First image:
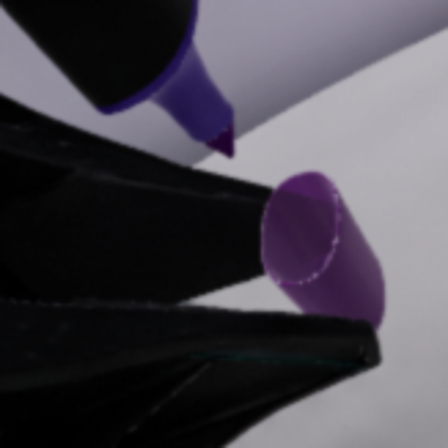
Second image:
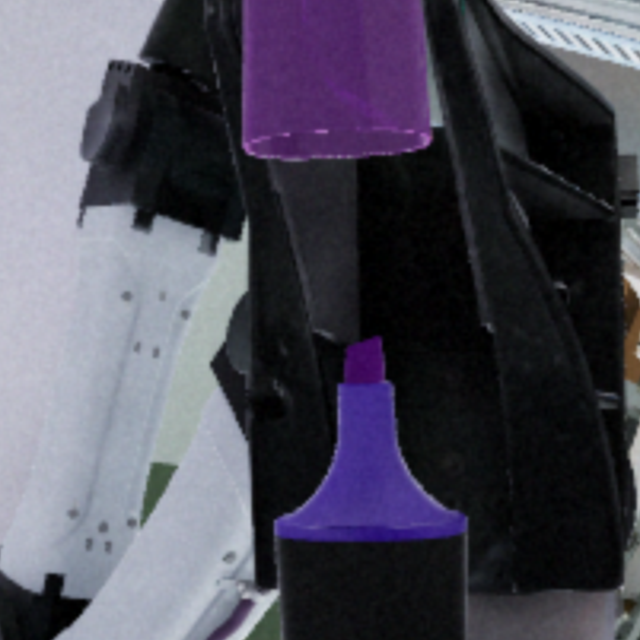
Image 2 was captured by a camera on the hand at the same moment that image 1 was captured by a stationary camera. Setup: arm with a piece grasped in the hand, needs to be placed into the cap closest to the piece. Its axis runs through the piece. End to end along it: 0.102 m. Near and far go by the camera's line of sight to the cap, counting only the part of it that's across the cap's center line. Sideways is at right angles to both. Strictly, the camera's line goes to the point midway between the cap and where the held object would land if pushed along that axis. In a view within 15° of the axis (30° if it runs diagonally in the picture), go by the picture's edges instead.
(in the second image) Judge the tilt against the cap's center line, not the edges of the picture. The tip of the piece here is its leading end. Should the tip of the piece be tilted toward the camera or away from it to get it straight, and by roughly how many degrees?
Away from the camera, 2.2°

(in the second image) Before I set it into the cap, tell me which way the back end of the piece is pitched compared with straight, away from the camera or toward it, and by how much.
Away from the camera by 2.2°

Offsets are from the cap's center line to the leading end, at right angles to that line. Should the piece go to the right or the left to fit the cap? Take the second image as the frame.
It should go to the left.

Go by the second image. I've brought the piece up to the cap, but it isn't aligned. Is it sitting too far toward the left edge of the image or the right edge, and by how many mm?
The right edge, 3.1 mm

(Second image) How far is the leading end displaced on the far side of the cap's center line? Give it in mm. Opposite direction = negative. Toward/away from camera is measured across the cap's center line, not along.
-0.5

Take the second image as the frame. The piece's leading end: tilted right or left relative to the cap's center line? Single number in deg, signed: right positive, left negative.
-0.3
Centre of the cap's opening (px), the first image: [299, 225]
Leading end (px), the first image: [233, 148]
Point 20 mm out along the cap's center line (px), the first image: [254, 163]
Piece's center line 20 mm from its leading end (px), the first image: [167, 68]
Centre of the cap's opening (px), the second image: [336, 144]
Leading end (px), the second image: [364, 336]
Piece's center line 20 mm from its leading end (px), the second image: [369, 476]
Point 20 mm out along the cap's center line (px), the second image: [340, 280]
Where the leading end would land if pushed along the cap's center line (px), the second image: [358, 142]
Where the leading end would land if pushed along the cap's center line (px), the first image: [300, 238]

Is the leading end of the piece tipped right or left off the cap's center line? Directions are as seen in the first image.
Right

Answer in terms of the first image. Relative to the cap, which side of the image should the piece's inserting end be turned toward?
Left
